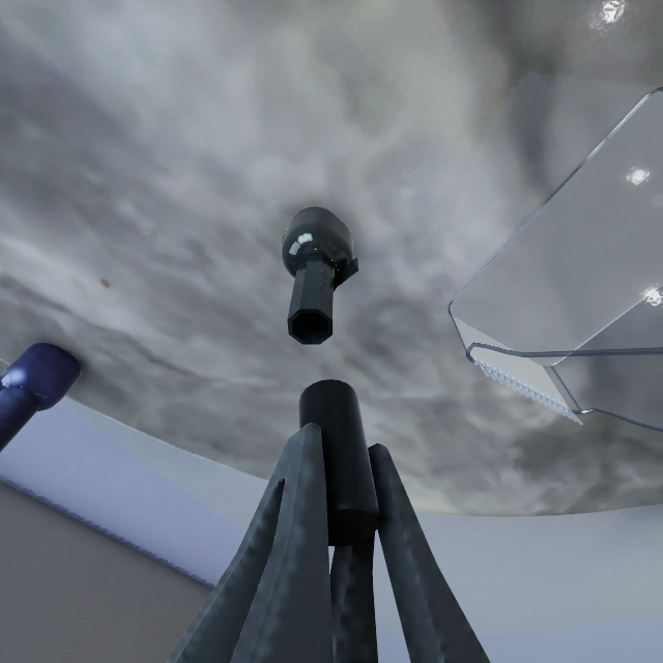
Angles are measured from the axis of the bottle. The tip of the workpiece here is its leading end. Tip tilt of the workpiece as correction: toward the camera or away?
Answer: As correction, the tip should be tilted 5° toward the camera.
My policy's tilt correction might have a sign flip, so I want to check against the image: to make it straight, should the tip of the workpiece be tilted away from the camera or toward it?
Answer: The tip should be tilted toward the camera.
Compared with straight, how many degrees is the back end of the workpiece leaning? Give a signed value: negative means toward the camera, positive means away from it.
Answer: -5°
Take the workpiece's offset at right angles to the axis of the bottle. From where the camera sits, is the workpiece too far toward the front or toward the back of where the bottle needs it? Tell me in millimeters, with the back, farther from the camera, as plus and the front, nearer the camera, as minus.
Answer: +22 mm
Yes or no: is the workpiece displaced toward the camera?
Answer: No
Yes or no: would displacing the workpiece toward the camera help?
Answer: Yes
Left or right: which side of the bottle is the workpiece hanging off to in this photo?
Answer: right
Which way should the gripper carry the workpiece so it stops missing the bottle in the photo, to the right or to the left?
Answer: It should carry it to the left.
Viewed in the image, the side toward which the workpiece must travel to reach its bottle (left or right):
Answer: Left
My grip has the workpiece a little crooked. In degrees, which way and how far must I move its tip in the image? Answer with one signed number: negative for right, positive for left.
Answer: -6°
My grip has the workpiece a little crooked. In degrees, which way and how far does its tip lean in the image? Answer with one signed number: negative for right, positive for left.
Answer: 6°
